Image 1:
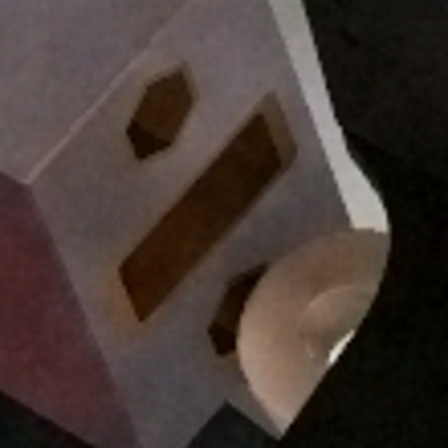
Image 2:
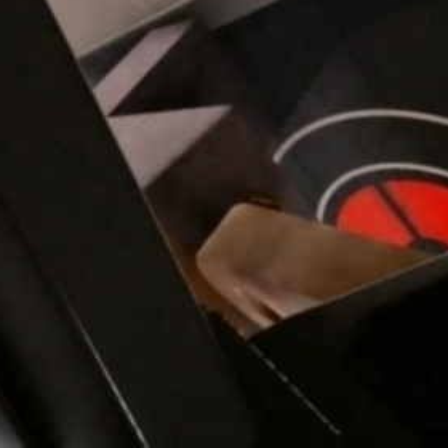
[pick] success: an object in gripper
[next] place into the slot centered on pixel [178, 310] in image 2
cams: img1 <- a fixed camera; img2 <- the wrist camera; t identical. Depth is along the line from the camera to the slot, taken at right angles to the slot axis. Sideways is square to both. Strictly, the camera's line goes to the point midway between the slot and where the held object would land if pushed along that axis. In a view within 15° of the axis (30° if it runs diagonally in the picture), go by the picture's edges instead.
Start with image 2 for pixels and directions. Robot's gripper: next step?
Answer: Swing the object's back end 3.0° toward the top of the picture and 6.4° toward the viewer, pivoting on its leading end. Turn it 8.3° clockwise, as seen from its back end. Move the object 7.3 mm toward the bottom of the picture and 3.0 mm toward the viewer. Then guide it straight in.
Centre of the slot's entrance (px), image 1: x=200, y=217
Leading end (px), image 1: x=280, y=288
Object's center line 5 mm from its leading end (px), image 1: x=318, y=317
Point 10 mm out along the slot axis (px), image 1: x=285, y=264
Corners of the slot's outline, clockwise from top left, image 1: x=260, y=108, x=283, y=166, x=140, y=326, x=116, y=269
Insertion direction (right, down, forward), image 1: [-0.71, -0.38, 0.59]
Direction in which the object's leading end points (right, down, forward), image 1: [-0.63, -0.47, 0.62]
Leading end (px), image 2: x=237, y=265
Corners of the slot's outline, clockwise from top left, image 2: x=102, y=279, x=155, y=228, x=246, y=338, x=200, y=390
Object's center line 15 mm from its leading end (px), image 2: x=306, y=289
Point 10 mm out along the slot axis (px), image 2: x=211, y=321
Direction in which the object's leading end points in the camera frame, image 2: [-0.65, -0.01, 0.76]
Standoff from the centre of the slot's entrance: 6.3 mm
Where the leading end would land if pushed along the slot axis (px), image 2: x=215, y=260
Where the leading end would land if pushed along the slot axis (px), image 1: x=228, y=258
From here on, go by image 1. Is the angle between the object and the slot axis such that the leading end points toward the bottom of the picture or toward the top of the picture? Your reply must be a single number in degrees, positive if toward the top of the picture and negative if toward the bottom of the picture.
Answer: 6.7
